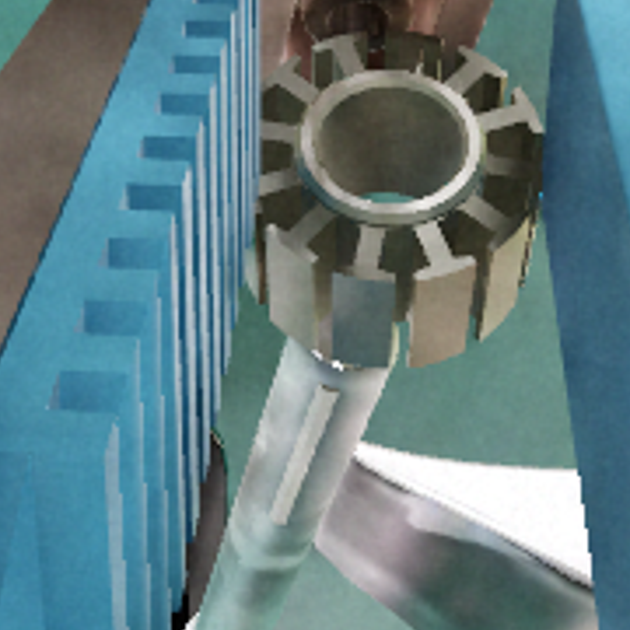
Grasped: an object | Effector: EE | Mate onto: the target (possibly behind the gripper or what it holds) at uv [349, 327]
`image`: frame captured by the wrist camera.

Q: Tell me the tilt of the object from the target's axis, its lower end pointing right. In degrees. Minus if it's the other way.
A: 10

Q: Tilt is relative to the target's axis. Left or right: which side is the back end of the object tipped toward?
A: Left

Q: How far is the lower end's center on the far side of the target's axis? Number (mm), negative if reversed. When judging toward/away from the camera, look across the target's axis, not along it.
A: -0.2

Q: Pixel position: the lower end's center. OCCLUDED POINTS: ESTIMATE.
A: (384, 250)

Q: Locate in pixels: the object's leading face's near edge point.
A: (339, 370)

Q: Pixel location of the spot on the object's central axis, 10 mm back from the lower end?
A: (389, 154)

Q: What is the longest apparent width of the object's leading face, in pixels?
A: 286 px

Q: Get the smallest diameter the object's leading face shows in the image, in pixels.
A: 239 px

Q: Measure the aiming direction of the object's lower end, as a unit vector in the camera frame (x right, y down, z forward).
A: [0.00, 0.57, 0.82]

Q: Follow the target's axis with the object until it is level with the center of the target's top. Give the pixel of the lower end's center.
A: (352, 332)

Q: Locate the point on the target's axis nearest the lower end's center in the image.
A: (380, 246)

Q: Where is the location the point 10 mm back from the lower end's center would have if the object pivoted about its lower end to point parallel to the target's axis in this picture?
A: (419, 161)
